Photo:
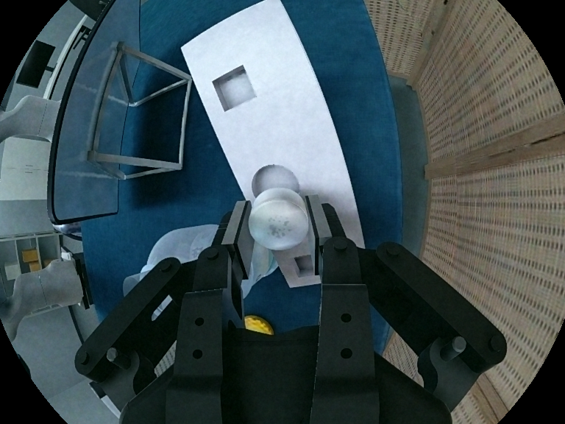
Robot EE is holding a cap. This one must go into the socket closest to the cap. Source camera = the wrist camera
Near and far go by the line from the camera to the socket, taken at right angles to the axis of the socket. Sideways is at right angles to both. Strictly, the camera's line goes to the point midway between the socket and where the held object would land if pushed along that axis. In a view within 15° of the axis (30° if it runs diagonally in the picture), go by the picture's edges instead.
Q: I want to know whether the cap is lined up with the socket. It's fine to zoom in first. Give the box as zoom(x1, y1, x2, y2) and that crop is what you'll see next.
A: zoom(220, 110, 350, 240)
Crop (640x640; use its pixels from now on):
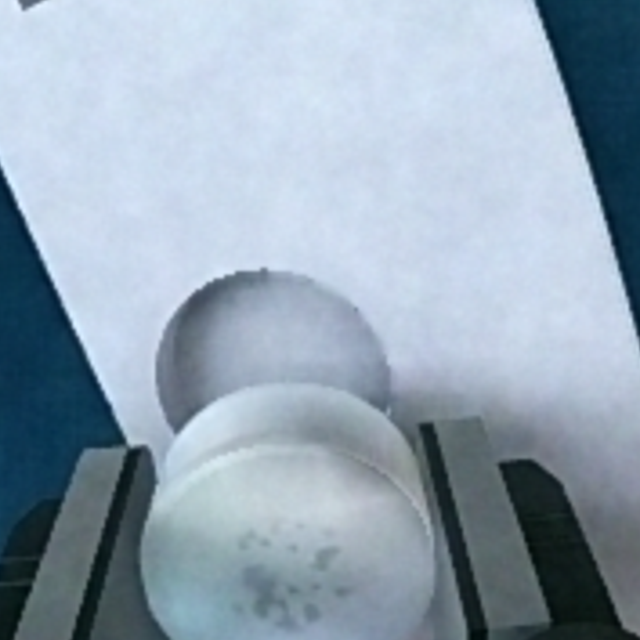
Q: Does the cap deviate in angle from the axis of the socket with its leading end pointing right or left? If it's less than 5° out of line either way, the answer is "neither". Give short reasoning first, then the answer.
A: Leading end at (290, 505)
10 mm back along its center line: (288, 551)
If it were straight, that would be at (272, 551)
The difference has a component of 14.7 px right
At about 9.66 px/mm, that's 14.7 / 9.66 = 1.5 mm
Its back end leans asin(1.5 / 10) = 9° that way, so its leading end points left
Answer: Left
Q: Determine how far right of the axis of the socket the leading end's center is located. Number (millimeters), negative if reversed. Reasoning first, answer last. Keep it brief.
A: Leading end at (290, 505), socket at (270, 385)
Gap along the axis ≈ 25.7 mm
Pushed straight in, it lands at (326, 414)
Its miss has a component of 62.7 px right
Scale that way ≈ 7.48 px/mm
Offset = 62.7 / 7.48 = 8.4 mm
Answer: 8.4
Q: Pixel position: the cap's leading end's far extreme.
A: (242, 607)
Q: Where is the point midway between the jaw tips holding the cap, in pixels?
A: (289, 538)
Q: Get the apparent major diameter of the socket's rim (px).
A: 241
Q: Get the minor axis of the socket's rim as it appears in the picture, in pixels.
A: 217
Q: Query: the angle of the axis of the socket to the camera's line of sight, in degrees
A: 25
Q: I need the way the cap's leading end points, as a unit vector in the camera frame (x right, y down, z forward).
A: [0.01, -0.48, 0.88]
